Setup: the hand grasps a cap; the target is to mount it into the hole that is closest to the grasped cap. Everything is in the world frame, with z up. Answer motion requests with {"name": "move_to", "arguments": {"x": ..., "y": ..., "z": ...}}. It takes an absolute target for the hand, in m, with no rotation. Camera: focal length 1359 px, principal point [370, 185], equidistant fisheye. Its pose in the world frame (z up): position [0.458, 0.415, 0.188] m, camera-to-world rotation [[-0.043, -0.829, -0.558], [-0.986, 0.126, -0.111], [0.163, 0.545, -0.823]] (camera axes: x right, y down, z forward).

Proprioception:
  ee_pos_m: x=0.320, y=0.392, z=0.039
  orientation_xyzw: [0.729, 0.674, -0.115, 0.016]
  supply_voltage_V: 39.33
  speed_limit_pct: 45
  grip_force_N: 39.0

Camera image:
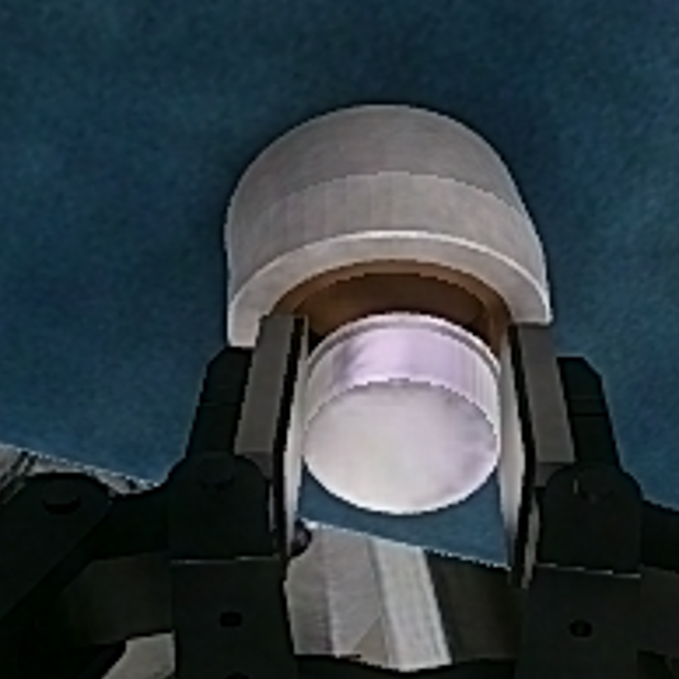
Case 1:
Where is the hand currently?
x=0.320, y=0.392, z=0.039

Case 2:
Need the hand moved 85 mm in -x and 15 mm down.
{"name": "move_to", "arguments": {"x": 0.235, "y": 0.392, "z": 0.024}}

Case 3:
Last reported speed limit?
45%
